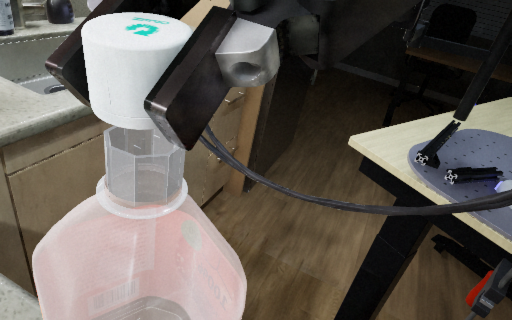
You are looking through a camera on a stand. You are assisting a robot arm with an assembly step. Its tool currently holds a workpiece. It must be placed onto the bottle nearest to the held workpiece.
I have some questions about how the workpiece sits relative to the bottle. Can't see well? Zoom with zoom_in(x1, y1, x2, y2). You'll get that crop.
zoom_in(20, 20, 210, 210)
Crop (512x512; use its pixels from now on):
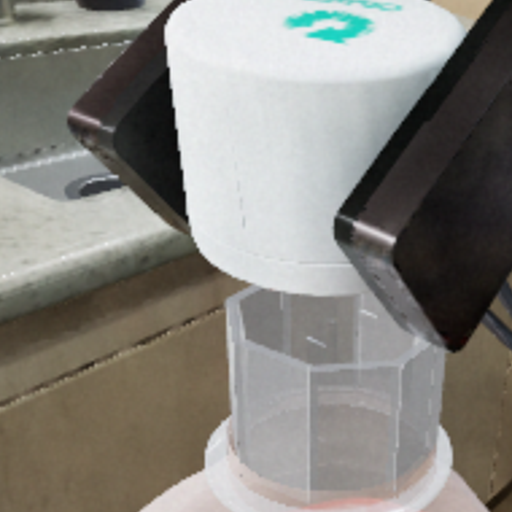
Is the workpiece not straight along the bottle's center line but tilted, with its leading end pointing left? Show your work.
Leading end at (342, 221)
20 mm back along its center line: (326, 53)
If it were straight, that would be at (346, 50)
The difference has a component of 19.7 px left
At about 9.95 px/mm, that's 19.7 / 9.95 = 2.0 mm
Its top leans asin(2.0 / 20) = 6° that way, so its leading end points right
Answer: No
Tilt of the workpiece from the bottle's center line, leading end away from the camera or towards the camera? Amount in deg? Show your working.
Leading end at (342, 221)
20 mm back along its center line: (326, 53)
If it were straight, that would be at (346, 50)
The difference has a component of 4.4 px towards the camera
At about 2.52 px/mm, that's 4.4 / 2.52 = 1.7 mm
Its top leans asin(1.7 / 20) = 5° that way, so its leading end points away from the camera
Answer: 5 degrees away
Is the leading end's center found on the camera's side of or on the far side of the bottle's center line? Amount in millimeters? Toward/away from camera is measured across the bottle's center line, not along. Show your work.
Leading end at (342, 221), bottle at (337, 315)
Gap along the axis ≈ 12.8 mm
Pushed straight on, it lands at (340, 314)
Its miss has a component of 0.3 px away from the camera
Scale that way ≈ 3.94 px/mm
Offset = 0.3 / 3.94 = 0.1 mm
Answer: 0.1 mm to the far side
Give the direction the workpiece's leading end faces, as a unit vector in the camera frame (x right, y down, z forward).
[-0.12, 0.78, 0.62]
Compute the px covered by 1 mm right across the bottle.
8.3
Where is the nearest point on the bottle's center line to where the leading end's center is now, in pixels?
(339, 221)
